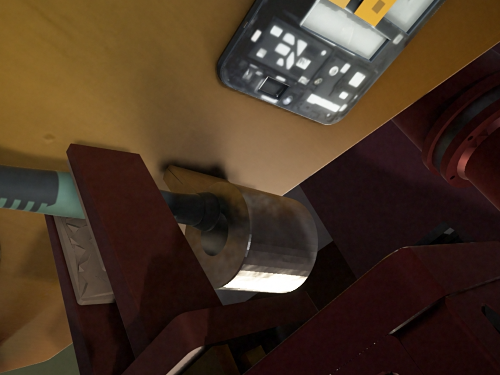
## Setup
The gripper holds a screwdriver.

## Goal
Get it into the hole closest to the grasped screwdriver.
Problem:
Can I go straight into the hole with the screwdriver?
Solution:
Not yet. Swing the screwdriver's rear end 3° toward the top of the picture and 4° further from the camera, pivoting on its leading end. Move the screwdriver 0.77 cm toward the bottom of the picture and 0.40 cm nearer to the camera. Then guide it straight in.
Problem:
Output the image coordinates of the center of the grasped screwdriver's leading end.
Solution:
(211, 211)
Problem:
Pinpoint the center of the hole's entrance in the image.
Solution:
(213, 233)
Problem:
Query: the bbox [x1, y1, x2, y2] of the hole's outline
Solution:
[200, 211, 228, 256]
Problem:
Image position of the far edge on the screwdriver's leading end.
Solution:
(200, 210)
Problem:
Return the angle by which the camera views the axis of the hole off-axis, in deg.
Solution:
52
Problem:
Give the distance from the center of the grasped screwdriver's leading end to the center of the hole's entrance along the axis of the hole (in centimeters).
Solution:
0.00
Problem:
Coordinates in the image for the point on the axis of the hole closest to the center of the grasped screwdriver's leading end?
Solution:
(213, 233)
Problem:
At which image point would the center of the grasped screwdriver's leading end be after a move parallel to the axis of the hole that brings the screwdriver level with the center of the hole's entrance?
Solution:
(211, 212)
